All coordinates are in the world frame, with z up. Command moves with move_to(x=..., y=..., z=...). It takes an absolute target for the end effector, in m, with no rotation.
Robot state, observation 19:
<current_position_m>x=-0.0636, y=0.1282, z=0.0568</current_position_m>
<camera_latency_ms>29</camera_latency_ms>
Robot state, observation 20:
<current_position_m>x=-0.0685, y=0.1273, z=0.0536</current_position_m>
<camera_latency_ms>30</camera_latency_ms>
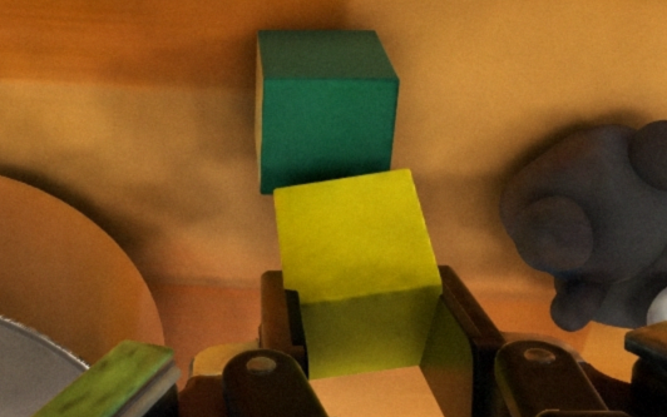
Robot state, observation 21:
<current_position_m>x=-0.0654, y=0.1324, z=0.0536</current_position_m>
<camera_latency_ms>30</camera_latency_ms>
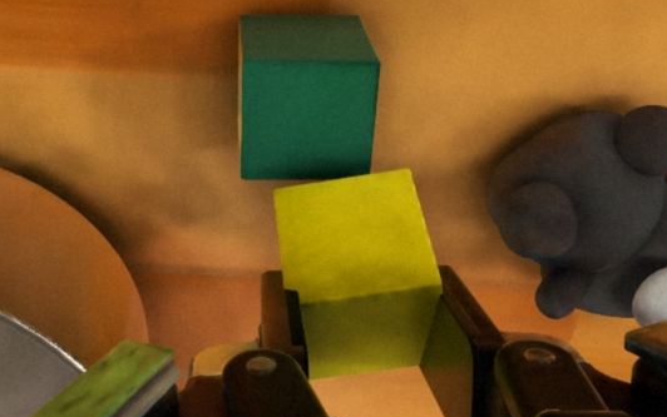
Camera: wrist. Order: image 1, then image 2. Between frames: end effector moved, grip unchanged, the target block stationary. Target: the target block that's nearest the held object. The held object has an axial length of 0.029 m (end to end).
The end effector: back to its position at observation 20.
move_to(x=-0.0685, y=0.1273, z=0.0536)
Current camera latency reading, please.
30 ms
